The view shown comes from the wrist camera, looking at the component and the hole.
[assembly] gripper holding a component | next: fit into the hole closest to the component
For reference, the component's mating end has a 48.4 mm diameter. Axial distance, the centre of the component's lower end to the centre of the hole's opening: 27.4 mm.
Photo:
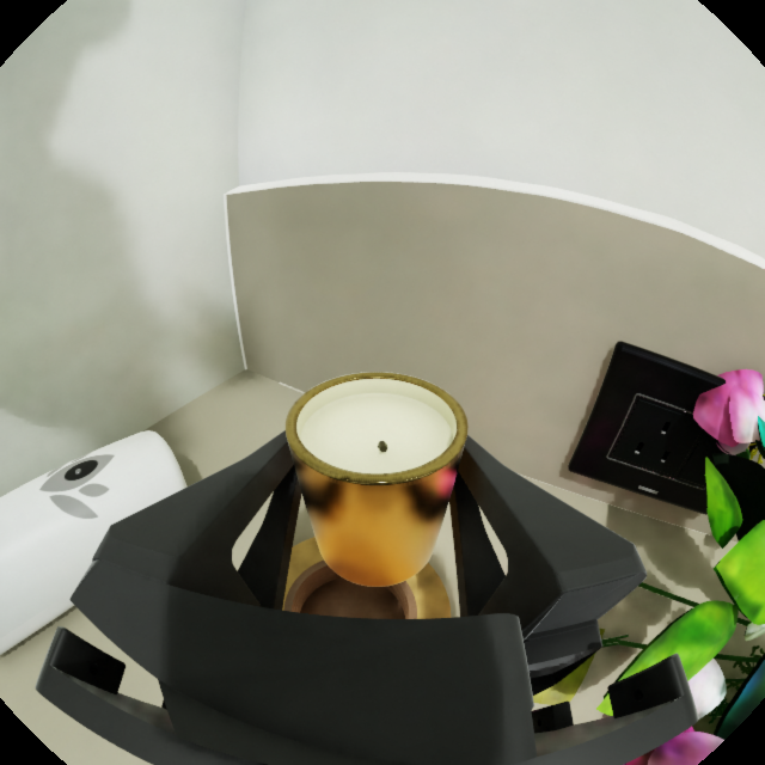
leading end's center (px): (376, 538)
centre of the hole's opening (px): (349, 609)
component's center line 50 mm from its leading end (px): (376, 447)
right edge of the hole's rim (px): (408, 606)
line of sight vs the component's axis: 33°
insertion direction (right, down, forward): [-0.03, 0.85, 0.52]
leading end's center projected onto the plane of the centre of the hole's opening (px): (375, 568)
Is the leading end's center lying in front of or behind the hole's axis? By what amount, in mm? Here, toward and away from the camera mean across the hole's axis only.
behind, 21 mm
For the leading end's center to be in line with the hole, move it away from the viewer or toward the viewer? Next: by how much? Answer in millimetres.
toward, 21 mm
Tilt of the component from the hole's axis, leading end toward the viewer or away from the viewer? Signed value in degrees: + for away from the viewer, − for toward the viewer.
-1
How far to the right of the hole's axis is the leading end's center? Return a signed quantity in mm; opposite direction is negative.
+12
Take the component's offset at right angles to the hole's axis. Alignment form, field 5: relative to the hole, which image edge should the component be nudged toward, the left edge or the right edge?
Left edge
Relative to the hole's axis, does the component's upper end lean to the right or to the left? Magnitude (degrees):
left, 1°
